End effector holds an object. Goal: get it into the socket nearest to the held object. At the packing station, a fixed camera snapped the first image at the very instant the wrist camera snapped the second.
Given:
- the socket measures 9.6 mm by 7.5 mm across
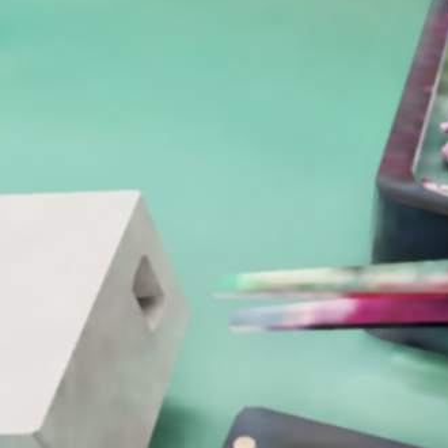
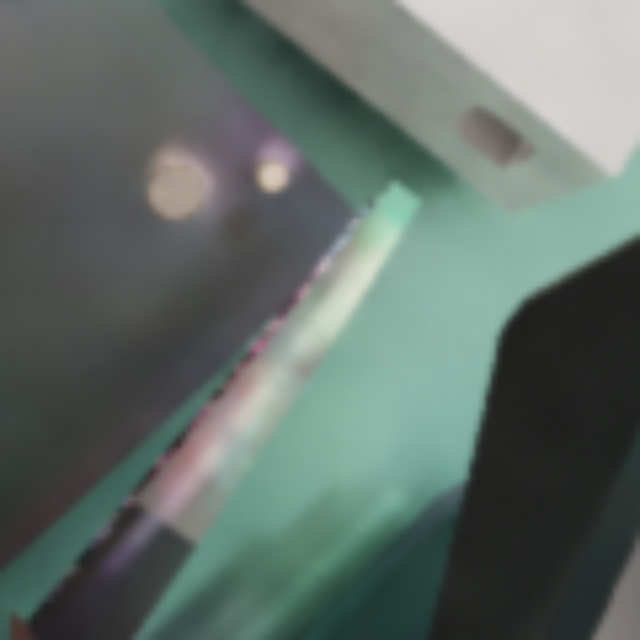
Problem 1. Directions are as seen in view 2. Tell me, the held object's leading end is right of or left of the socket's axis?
Left
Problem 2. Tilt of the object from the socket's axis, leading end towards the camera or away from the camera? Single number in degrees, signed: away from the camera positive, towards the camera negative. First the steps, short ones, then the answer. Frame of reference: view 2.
If it were straight, the object would be seen about 71° from end-on
It's seen about 70° from end-on
Its back end leans 71 - 70 = 1° towards the camera, so its leading end points away from the camera
So: 1
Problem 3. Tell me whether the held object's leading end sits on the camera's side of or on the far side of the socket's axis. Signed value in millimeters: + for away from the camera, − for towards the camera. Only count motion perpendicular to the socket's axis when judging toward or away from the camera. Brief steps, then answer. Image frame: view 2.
View 2: leading end at (394, 200), socket at (492, 138)
View 1: leading end at (223, 304), socket at (149, 293)
Let g be the gap along the axis, d the offset away from view 2's camera, and s the offset to the right in view 2
s ≈ -4.4 mm
In view 2 it looks 10.0 mm out along the axis: 0.92 g + 0.4 d + 0.01 s = 10.0
In view 1 it looks 1.9 mm across the axis (down is positive): 0.59 d - 0.81 s = 1.9
Solving: g = 12.1 mm, d = -2.8 mm
So: -2.8
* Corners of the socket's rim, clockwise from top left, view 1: (144, 250), (166, 299), (153, 335), (130, 286)
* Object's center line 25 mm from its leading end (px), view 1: (403, 294)
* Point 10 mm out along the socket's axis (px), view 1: (218, 290)
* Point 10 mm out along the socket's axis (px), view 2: (439, 217)
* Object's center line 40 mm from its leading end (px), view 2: (144, 550)
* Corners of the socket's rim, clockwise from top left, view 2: (445, 124), (482, 104), (541, 152), (500, 169)
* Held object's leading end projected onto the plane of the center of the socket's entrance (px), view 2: (461, 103)
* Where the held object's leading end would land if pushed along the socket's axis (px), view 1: (135, 307)
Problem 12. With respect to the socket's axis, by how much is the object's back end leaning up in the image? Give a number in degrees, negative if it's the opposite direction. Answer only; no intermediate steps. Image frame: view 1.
1
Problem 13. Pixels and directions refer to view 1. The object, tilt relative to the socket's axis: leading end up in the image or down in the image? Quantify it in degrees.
Down, 1°
